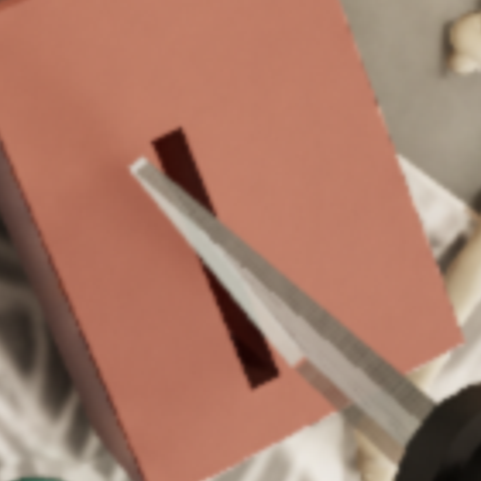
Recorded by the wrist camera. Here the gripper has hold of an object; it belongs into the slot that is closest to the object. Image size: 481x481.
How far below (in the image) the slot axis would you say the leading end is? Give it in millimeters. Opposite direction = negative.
-1.3

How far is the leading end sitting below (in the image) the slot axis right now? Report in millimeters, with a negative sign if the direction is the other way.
-1.3

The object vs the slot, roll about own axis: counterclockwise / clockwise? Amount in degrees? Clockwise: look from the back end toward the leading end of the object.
16° counterclockwise

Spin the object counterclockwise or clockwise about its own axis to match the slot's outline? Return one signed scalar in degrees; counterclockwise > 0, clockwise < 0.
-16

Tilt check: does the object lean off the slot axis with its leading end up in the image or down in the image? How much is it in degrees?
0°

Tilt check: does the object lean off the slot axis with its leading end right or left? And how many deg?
1° right

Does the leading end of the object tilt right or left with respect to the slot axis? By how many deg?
1° right
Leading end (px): (211, 256)
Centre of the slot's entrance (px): (217, 260)
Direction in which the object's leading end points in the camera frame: [-0.33, -0.14, 0.93]
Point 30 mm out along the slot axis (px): (316, 342)
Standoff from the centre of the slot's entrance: 2.7 mm
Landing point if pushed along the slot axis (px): (203, 250)
